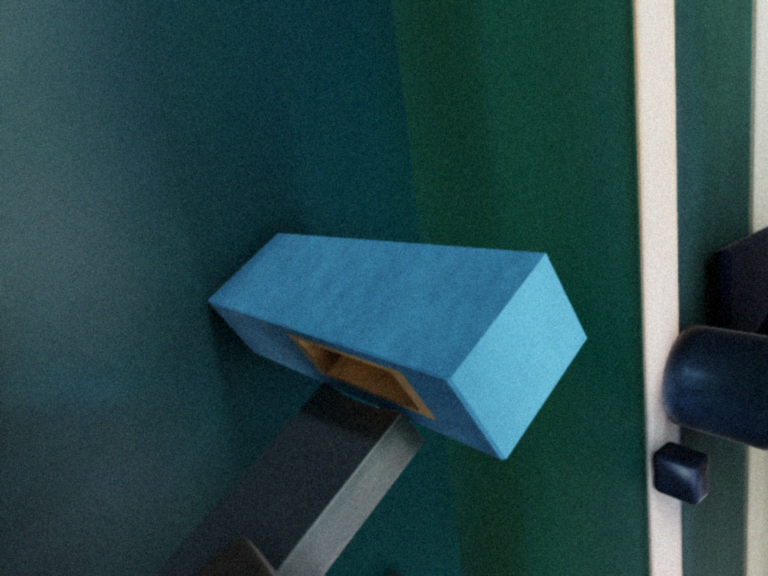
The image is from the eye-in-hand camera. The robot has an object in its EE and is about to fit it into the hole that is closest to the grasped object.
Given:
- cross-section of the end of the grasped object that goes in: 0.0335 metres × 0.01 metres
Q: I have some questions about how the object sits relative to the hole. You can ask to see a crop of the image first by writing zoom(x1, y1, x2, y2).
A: zoom(250, 296, 530, 576)
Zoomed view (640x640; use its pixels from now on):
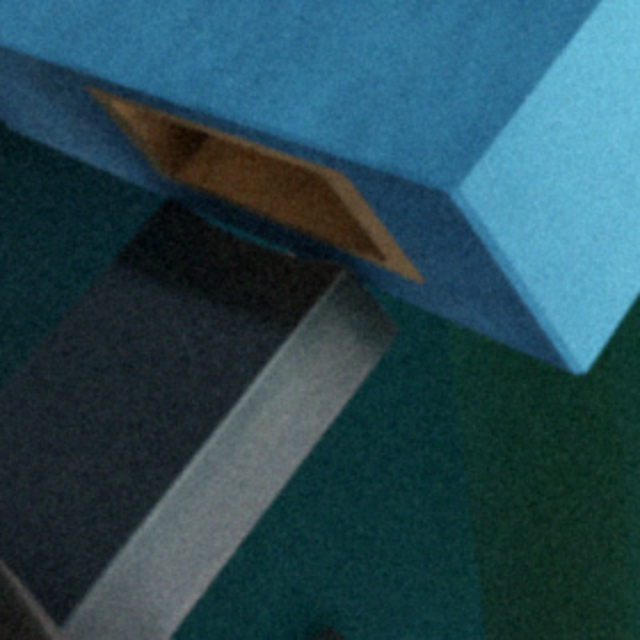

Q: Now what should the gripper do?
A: Turn the object 3.7 deg clockwise, as seen from its tail end. Move the object 8.2 mm left and 10.3 mm toward the camera. Then push it straight in.
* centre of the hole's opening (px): (237, 174)
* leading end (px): (277, 256)
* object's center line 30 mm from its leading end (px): (77, 499)
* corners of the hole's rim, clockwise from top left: (108, 99), (322, 173), (389, 263), (172, 175)
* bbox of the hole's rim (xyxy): [108, 99, 389, 263]
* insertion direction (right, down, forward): [0.61, -0.69, 0.39]
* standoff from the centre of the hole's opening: 1.1 mm
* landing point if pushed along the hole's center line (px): (283, 247)
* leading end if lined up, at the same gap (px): (230, 183)
